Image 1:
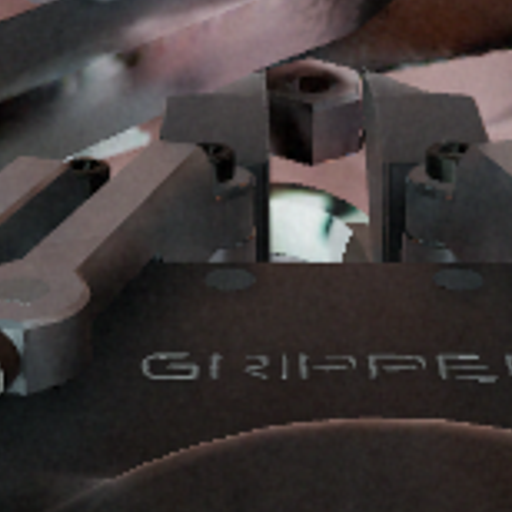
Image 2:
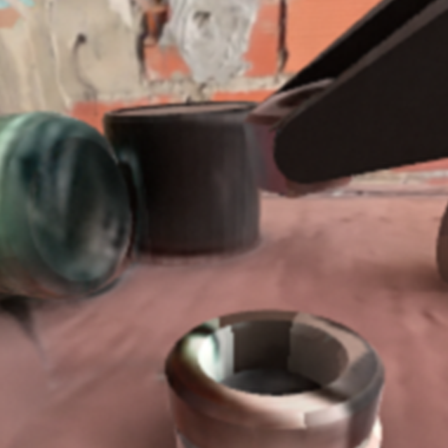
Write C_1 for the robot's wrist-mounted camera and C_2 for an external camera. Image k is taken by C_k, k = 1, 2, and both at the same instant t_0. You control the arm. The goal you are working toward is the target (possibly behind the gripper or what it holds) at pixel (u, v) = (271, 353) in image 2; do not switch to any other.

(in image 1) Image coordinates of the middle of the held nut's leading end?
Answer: [310, 141]
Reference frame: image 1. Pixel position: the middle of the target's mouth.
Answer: [287, 259]
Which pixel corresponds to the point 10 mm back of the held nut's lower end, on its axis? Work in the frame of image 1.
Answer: [311, 80]
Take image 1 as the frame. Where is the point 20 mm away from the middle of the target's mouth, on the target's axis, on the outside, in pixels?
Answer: [304, 165]
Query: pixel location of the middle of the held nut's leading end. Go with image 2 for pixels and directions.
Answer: [312, 176]
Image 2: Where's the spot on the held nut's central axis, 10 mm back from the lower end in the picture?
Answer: [304, 96]
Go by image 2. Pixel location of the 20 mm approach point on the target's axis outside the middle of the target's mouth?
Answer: [276, 240]
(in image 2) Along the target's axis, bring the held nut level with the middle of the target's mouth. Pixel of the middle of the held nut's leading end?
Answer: [298, 353]
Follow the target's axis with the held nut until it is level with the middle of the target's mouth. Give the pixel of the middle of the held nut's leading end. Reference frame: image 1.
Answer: [285, 281]
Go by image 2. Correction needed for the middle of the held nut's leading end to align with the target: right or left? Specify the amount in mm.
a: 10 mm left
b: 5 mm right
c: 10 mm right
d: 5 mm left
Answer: d
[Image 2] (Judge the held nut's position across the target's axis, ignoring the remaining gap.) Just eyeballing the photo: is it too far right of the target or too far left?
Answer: It's too far right.
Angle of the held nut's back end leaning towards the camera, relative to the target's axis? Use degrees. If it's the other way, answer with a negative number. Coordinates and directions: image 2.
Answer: +9
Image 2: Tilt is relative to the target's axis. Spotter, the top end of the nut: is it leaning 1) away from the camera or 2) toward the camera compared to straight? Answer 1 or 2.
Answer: 2
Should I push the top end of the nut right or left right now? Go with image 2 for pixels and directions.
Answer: Right
